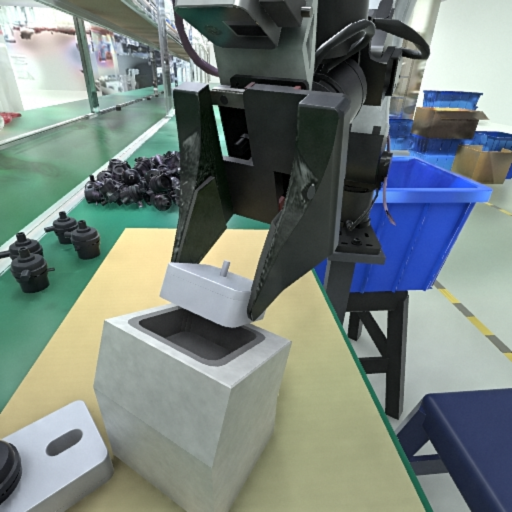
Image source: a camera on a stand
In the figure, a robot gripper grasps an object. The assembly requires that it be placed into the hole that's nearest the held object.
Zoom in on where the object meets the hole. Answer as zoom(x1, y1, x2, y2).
zoom(80, 240, 330, 490)
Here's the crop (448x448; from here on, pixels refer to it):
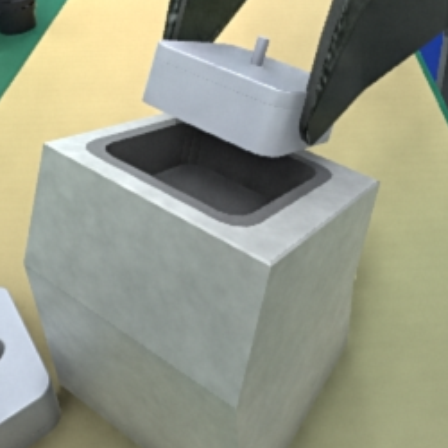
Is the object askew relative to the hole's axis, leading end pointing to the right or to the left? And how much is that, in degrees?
3.7° left
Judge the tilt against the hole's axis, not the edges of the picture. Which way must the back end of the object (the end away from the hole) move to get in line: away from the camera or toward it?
Toward it
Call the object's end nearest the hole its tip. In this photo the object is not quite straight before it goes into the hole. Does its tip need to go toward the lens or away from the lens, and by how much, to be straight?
Away from the lens, 4.9°
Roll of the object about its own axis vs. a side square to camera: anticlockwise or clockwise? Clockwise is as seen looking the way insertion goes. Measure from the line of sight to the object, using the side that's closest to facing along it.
clockwise
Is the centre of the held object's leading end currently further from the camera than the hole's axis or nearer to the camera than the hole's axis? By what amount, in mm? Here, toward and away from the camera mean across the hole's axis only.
16 mm further
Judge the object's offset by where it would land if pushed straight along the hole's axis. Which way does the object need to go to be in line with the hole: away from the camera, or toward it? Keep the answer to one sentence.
It needs to go toward the camera.
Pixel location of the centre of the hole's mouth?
x=216, y=160
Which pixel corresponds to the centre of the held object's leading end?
x=239, y=120
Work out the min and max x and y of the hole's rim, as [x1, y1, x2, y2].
[94, 117, 323, 221]
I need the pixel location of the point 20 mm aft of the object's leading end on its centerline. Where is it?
x=255, y=67
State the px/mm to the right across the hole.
3.0
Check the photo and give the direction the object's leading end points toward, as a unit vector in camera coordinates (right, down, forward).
[-0.28, 0.96, 0.07]
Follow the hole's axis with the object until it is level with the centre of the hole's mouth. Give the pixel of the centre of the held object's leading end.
x=234, y=145
